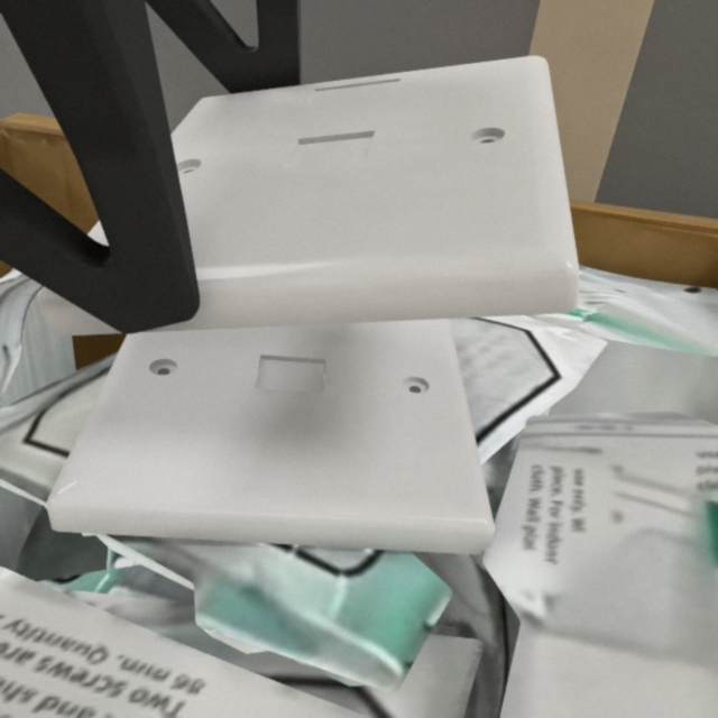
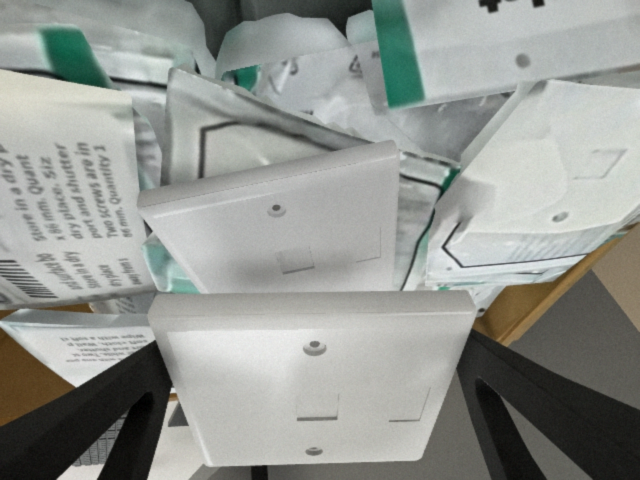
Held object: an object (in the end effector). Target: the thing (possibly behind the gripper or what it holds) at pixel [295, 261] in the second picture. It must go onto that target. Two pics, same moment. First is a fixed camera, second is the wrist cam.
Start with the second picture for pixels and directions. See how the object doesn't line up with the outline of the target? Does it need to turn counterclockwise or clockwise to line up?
counterclockwise
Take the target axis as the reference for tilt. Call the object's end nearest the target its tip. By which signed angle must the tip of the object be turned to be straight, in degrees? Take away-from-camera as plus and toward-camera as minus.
-15°
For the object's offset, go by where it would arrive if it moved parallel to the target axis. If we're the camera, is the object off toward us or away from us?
away from us
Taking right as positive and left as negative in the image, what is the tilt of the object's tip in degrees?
7°
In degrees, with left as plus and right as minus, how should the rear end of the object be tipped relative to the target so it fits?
-7°
